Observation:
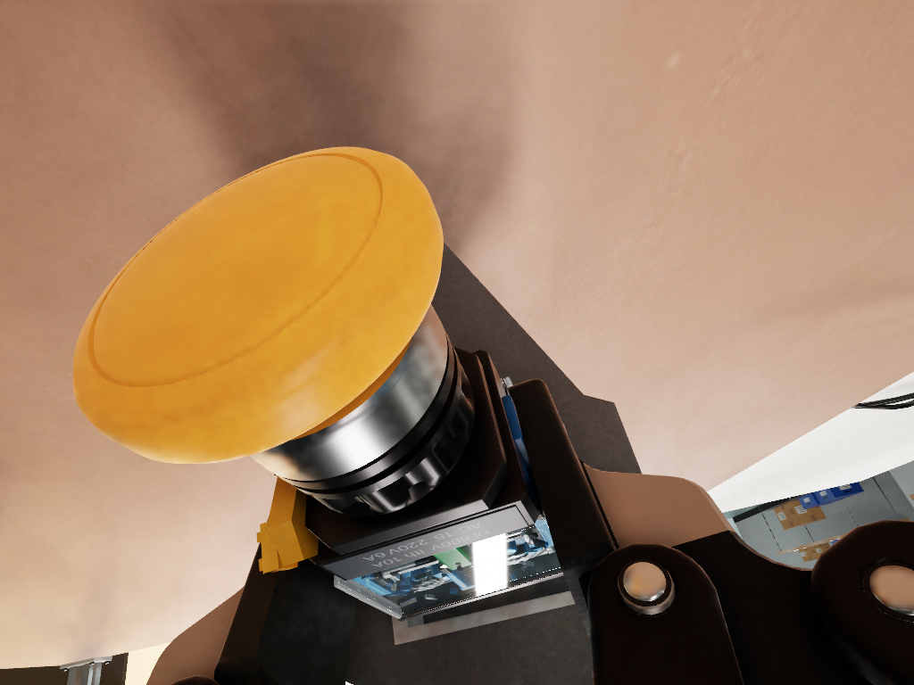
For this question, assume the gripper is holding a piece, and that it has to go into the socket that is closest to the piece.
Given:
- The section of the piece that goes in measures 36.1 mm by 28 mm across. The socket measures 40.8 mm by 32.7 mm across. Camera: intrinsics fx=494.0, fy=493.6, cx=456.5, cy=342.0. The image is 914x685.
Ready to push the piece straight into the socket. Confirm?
Not yet. Tilt the piece's tail end 13° right and 10° down in the image, pivoting on its leading end. Move the piece 2.1 mm right. Then slide it straight in.

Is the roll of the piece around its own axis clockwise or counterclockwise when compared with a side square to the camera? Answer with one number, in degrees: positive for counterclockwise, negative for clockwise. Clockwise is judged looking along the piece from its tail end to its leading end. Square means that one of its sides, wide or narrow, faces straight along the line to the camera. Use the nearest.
-29

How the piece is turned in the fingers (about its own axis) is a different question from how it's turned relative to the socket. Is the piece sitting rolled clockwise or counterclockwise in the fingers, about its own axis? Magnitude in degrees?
1° clockwise

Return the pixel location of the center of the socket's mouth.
[486, 524]

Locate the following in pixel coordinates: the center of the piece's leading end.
[475, 526]

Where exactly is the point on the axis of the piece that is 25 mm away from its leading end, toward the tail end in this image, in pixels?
[431, 475]

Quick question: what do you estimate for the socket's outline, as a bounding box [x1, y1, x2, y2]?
[388, 435, 600, 627]

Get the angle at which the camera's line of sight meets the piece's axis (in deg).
26

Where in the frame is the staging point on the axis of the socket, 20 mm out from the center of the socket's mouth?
[481, 505]

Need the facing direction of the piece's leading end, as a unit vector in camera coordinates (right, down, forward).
[0.33, 0.61, 0.72]

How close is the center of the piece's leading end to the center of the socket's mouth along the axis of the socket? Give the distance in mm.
Hard to tell from nearly end-on: probably 2 to 15 mm. A look from the side would settle it.

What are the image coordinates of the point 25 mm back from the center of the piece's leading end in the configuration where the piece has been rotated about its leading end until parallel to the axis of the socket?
[464, 499]

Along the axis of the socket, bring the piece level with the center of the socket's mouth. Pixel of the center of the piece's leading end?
[477, 532]
